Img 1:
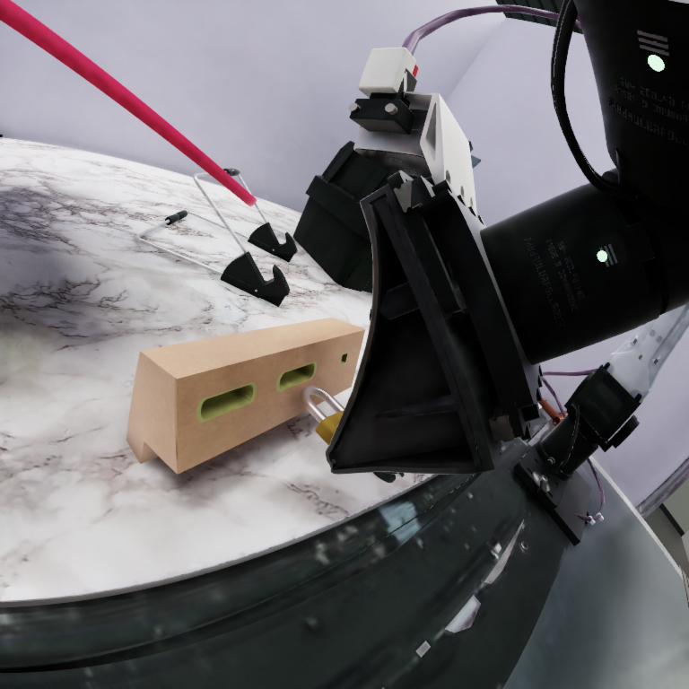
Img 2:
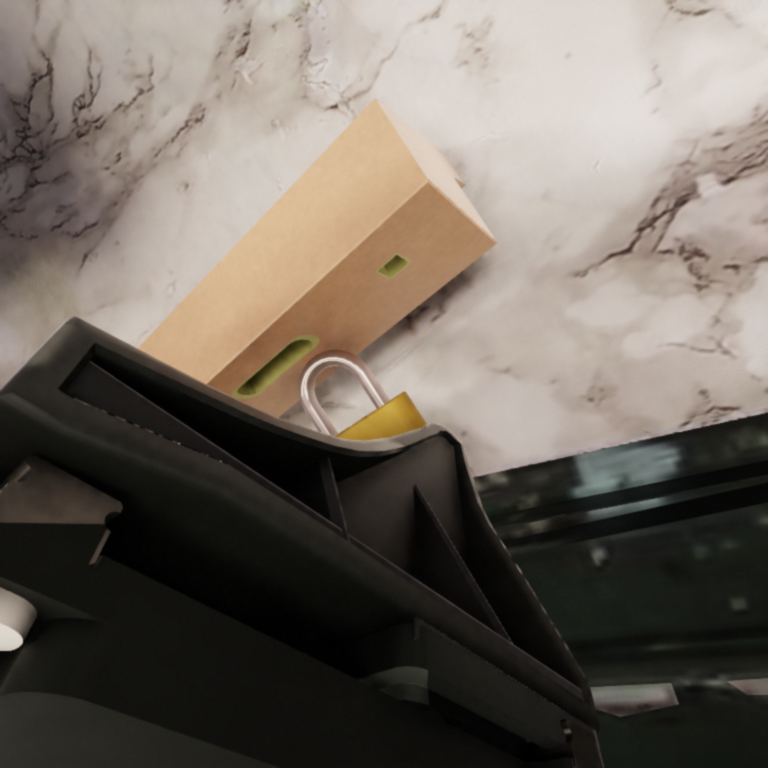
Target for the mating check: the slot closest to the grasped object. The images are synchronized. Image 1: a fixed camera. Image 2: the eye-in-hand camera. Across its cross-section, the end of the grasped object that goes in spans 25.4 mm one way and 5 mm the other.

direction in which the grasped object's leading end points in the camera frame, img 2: [-0.55, -0.83, 0.01]
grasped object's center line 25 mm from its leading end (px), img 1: (336, 418)

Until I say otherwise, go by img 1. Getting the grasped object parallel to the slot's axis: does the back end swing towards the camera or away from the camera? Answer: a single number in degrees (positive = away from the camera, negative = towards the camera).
-8

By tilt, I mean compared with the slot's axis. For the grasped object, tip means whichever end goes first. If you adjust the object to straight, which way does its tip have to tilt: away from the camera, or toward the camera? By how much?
Away from the camera, 8 degrees

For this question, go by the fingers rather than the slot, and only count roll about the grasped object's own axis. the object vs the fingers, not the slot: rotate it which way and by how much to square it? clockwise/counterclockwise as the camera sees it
counterclockwise, 9°

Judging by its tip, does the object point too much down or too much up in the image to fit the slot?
up
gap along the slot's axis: 0.2 mm

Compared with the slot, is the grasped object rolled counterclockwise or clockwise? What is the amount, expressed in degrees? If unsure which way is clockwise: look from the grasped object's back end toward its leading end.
7 degrees clockwise

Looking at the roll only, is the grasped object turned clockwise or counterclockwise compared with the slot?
clockwise
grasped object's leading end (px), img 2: (314, 356)
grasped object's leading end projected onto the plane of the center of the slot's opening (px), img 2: (314, 355)

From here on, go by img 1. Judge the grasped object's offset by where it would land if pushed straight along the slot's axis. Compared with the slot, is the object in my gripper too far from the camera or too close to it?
It's too far from the camera.

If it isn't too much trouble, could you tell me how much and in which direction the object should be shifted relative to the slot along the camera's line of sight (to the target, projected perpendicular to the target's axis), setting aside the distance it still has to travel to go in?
12.2 mm toward the camera
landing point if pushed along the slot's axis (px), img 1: (305, 386)
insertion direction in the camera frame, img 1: [-0.84, -0.33, 0.43]
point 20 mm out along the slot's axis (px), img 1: (329, 390)
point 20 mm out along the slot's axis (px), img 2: (299, 425)
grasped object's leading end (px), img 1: (305, 387)
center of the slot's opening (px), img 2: (274, 368)

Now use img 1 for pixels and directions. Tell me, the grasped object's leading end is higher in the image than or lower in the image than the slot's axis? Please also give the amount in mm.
3.6 mm lower

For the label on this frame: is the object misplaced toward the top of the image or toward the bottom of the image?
Bottom
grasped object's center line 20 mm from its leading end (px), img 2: (349, 410)
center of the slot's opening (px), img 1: (297, 376)
